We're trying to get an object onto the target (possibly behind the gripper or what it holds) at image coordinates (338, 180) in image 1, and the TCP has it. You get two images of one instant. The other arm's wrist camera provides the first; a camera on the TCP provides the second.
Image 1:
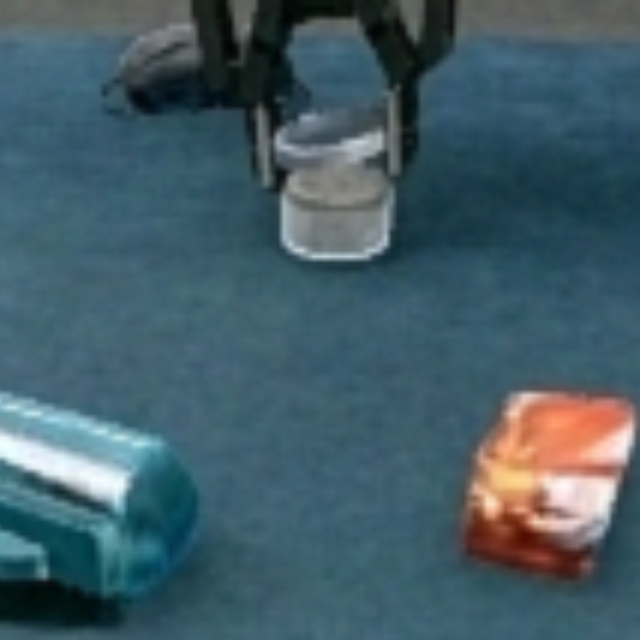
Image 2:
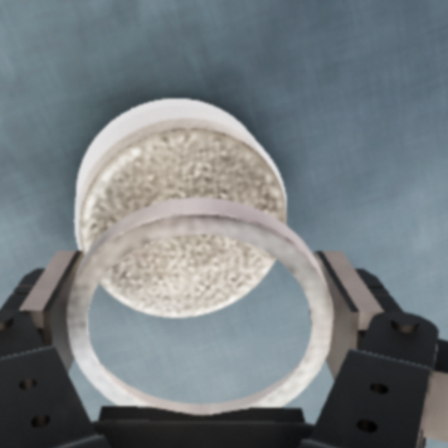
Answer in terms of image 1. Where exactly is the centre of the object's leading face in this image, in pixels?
[333, 146]
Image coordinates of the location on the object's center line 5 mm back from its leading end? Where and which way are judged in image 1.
[332, 135]
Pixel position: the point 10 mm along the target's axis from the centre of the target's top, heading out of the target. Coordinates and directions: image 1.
[338, 157]
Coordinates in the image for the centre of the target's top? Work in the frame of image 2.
[186, 231]
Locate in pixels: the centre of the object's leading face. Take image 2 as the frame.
[198, 311]
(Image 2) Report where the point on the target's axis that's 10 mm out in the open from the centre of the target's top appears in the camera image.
[192, 249]
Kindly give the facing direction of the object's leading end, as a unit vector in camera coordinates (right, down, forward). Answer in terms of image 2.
[0.03, -0.41, 0.91]
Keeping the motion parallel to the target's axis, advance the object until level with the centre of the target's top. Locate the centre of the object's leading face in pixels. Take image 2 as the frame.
[187, 272]
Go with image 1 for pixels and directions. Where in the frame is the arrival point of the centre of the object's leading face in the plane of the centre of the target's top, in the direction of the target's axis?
[332, 188]
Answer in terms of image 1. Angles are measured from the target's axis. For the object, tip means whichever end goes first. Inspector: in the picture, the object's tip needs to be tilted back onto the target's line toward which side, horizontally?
Left
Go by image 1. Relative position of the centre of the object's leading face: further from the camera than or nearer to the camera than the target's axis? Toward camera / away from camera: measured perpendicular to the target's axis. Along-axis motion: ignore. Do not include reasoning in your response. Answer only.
Nearer
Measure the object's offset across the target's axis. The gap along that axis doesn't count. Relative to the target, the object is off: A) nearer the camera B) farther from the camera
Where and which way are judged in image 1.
A
